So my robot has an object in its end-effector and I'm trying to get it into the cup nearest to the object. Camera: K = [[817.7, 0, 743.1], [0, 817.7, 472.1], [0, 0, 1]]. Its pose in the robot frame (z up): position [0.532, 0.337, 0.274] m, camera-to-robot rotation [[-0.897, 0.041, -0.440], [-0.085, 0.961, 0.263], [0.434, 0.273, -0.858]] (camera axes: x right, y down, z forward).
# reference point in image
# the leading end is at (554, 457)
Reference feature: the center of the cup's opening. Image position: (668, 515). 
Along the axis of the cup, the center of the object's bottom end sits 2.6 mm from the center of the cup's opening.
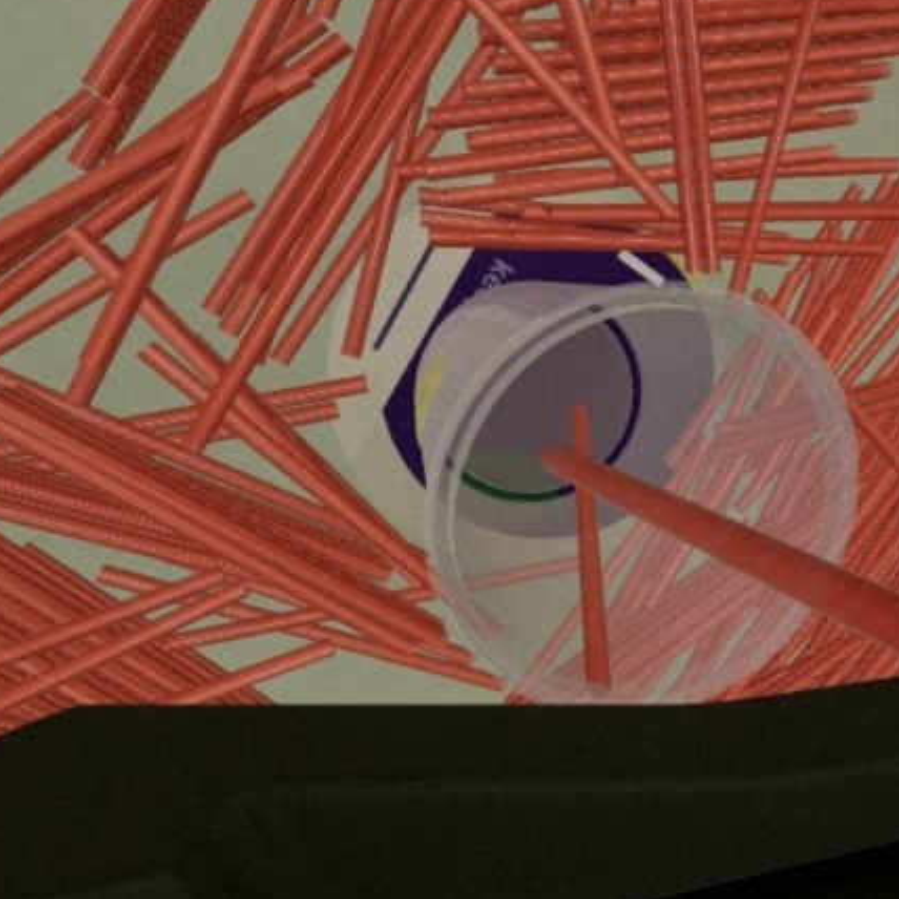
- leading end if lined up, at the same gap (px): (673, 519)
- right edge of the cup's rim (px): (843, 486)
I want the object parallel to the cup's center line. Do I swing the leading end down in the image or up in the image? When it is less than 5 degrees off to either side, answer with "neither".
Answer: neither
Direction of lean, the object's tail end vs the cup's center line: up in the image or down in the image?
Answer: up
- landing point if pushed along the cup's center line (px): (551, 453)
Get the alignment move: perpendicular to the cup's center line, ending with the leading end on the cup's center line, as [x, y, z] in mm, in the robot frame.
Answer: [-24.3, 13.8, 0.0]
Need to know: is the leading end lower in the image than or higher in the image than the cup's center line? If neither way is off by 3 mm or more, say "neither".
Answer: higher
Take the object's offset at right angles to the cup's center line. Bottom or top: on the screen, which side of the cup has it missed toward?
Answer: top
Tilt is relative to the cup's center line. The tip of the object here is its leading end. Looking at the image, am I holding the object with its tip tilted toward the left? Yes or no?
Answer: Yes
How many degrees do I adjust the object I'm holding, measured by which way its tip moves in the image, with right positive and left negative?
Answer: 9°
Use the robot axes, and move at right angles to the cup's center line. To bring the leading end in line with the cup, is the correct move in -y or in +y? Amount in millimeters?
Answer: +y, 13.8 mm
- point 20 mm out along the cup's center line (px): (707, 550)
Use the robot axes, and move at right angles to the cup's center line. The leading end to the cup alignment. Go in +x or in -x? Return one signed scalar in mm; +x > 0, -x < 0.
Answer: -24.3
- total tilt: 9 degrees
